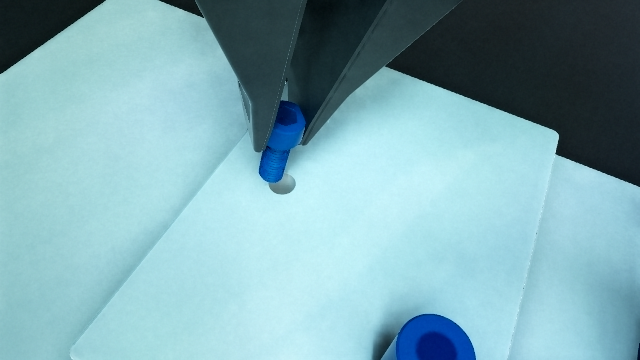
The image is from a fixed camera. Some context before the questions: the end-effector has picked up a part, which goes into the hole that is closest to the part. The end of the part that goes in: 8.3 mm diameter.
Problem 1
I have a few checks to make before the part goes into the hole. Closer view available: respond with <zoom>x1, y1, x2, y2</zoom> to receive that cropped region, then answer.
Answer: <zoom>230, 100, 340, 210</zoom>
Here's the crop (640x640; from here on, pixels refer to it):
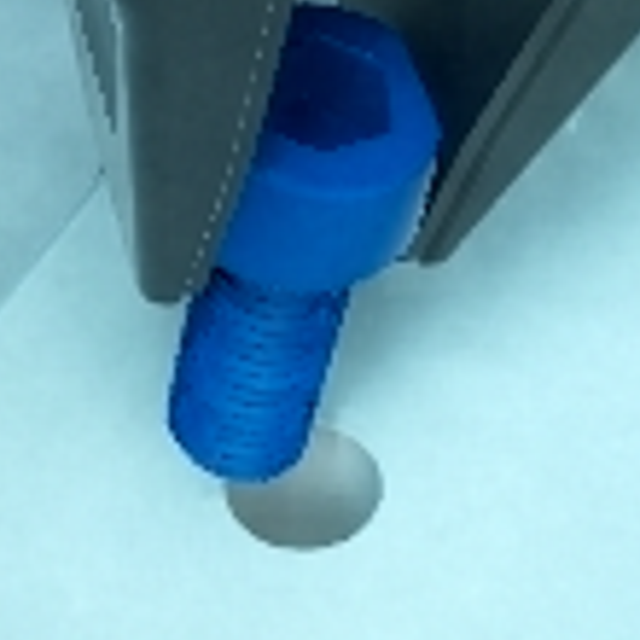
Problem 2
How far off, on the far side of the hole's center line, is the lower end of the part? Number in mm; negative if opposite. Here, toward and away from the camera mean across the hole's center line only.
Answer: 1.6
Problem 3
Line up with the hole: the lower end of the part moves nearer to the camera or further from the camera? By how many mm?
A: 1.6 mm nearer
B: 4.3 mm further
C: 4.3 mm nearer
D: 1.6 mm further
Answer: A
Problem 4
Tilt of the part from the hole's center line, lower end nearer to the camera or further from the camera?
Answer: Further
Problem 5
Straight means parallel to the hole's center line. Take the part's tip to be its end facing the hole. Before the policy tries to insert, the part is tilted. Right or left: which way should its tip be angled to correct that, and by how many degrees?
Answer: Right, 8 degrees
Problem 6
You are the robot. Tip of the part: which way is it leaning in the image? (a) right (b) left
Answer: b
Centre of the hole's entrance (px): (303, 483)
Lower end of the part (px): (237, 424)
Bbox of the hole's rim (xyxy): [225, 421, 381, 547]
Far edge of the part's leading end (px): (238, 365)
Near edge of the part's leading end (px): (236, 485)
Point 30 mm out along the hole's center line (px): (311, 127)
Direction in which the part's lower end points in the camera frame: [-0.22, 0.56, 0.80]
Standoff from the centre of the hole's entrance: 3.5 mm
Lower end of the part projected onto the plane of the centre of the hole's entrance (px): (237, 460)
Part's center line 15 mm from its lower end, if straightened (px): (235, 253)
